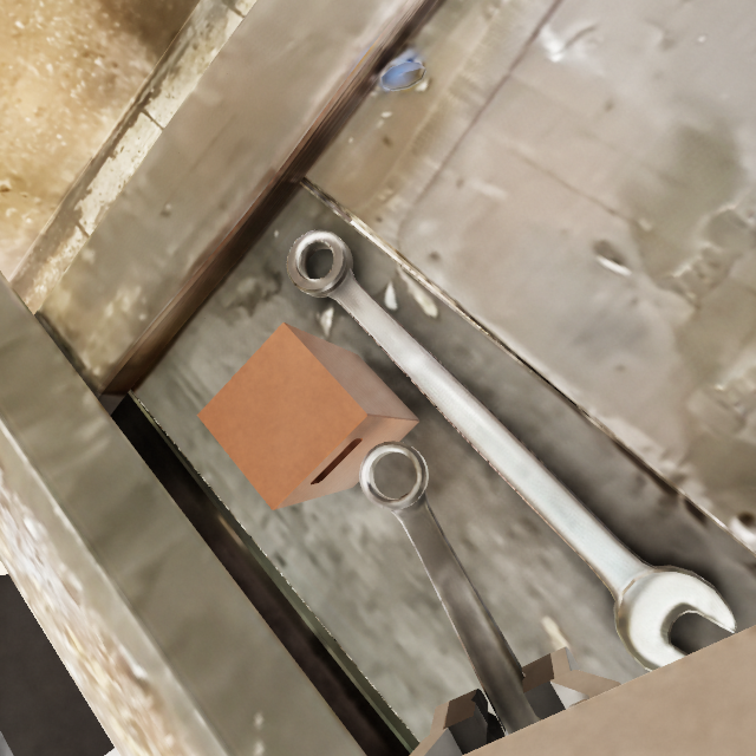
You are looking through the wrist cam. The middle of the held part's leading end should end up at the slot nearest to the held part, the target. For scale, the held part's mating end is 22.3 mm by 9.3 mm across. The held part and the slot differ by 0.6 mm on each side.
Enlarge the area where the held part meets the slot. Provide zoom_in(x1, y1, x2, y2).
zoom_in(300, 356, 700, 756)
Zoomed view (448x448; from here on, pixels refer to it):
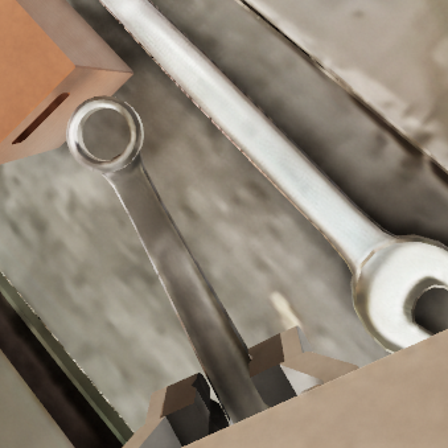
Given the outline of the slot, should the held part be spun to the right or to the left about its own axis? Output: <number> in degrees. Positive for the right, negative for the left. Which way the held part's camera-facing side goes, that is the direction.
-7
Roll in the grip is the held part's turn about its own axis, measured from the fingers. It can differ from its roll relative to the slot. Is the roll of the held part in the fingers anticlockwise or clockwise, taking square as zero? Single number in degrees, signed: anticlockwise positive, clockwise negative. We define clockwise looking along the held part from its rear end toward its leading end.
-6
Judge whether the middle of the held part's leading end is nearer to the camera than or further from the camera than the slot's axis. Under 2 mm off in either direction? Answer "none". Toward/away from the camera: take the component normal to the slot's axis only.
Nearer
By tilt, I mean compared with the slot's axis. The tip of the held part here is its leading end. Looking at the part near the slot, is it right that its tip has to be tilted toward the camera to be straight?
No
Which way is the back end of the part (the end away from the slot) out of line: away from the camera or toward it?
Away from the camera
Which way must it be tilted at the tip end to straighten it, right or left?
left
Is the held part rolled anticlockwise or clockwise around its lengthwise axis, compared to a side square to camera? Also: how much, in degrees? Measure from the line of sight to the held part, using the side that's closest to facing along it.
Anticlockwise, 9°
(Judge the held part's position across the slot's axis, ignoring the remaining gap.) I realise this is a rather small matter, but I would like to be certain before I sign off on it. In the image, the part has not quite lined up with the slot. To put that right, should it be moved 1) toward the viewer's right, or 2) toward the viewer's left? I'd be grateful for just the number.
2
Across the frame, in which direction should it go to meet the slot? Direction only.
left
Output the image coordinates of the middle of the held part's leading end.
(87, 101)
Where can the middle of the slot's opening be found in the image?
(41, 118)
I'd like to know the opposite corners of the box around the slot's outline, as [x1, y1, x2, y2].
[9, 92, 71, 145]
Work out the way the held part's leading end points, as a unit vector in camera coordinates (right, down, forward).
[-0.47, -0.84, 0.26]
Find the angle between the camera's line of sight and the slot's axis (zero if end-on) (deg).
78°
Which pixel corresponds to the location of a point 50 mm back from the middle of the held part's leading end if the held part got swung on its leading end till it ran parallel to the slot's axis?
(205, 232)
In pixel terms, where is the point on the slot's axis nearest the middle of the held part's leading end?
(56, 136)
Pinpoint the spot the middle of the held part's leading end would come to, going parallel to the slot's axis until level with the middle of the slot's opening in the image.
(71, 83)
